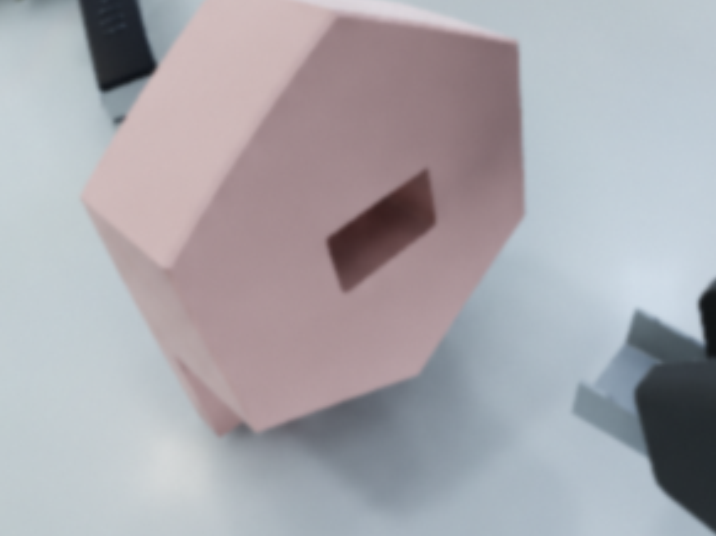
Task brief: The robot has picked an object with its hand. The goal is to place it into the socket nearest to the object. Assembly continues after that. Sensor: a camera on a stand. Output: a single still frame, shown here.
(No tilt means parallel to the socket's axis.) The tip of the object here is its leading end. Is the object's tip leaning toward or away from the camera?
It's leaning toward the camera.

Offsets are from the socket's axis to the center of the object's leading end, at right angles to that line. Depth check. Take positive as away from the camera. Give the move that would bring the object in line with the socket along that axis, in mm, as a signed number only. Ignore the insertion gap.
-5.4

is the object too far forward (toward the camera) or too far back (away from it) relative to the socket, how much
too far back, 5.4 mm

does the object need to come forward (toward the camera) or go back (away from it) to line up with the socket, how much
forward, 5.4 mm

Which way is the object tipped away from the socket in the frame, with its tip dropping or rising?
dropping

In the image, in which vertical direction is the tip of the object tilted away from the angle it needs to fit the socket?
Down

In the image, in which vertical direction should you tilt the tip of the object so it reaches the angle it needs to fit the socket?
Up
